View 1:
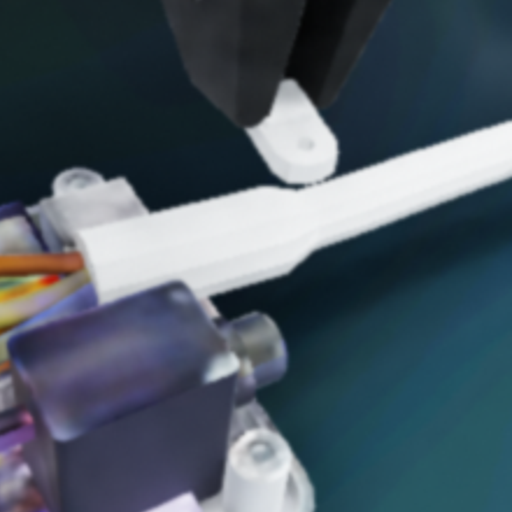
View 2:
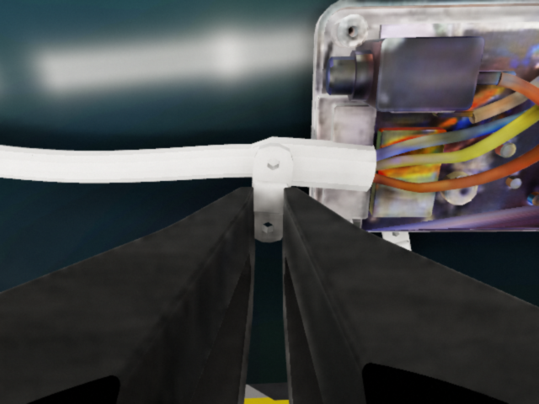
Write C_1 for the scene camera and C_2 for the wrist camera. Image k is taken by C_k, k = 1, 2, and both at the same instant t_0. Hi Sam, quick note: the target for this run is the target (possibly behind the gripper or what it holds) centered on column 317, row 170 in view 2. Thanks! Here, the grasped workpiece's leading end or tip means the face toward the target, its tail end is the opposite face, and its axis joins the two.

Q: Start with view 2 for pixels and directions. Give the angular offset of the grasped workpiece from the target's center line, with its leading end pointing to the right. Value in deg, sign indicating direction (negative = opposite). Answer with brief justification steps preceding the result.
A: Leading end at x=270, y=191
10 mm back along its center line: x=269, y=210
If it were straight, that would be at x=269, y=211
The difference has a component of 0.1 px to the right
At about 5.38 px/mm, that's 0.1 / 5.38 = 0.0 mm
Its tail end leans asin(0.0 / 10) = 0° that way
So: 0
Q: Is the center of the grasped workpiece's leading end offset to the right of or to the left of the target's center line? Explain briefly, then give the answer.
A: Leading end at x=270, y=191, target at x=317, y=170
Gap along the axis ≈ 10.2 mm
Pushed straight on, it lands at x=271, y=175
Its miss has a component of 46.4 px to the left
Scale that way ≈ 4.23 px/mm
Offset = 46.4 / 4.23 = 11.0 mm
So: Left
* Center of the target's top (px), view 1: x=195, y=217
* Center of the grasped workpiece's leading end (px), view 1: x=276, y=125
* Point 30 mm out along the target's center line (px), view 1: x=209, y=3
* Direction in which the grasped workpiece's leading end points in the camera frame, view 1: [-0.17, 0.68, 0.72]
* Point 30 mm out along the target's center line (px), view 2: x=337, y=231
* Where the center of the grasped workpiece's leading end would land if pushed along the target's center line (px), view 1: x=267, y=188
